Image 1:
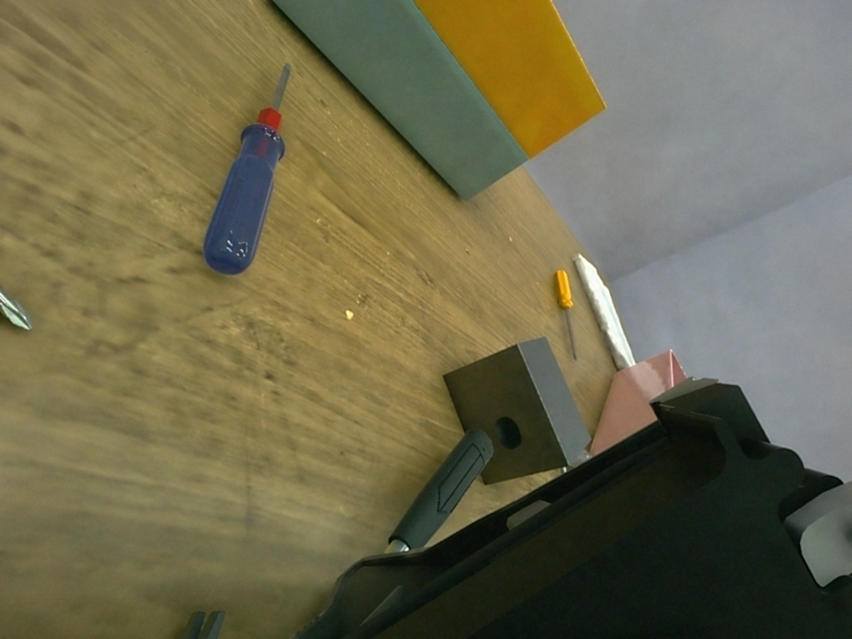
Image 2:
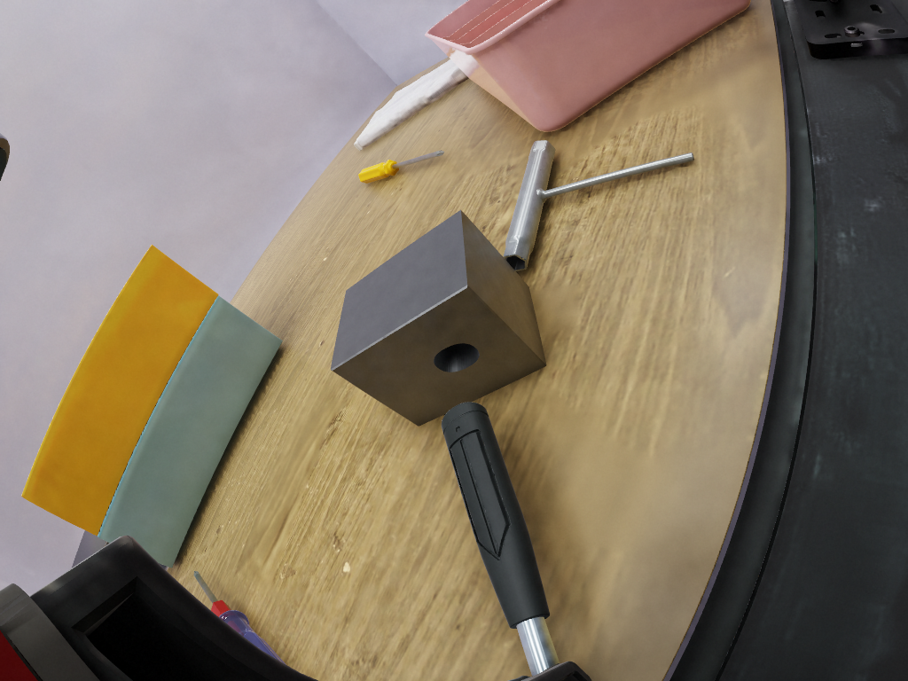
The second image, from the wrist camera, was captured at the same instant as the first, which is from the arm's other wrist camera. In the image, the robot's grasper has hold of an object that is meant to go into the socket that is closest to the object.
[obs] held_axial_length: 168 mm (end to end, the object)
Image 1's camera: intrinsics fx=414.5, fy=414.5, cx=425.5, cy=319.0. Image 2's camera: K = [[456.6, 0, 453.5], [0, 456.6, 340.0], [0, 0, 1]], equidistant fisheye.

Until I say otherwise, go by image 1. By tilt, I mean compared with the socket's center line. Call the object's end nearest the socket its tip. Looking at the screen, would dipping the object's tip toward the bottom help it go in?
Yes

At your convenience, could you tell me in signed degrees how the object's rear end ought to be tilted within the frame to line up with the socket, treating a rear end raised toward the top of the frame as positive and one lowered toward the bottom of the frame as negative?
+12°

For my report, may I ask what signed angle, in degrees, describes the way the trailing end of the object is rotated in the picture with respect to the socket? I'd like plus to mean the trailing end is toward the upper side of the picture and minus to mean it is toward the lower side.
-12°

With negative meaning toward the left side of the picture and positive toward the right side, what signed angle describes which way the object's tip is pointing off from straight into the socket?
-4°

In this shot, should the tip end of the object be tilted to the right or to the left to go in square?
It should be tilted to the right.

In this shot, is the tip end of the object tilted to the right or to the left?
It's tilted to the left.

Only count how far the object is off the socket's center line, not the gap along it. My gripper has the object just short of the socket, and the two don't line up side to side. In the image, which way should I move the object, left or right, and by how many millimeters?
Right, 6.8 mm

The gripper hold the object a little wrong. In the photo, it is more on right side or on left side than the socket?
Left side
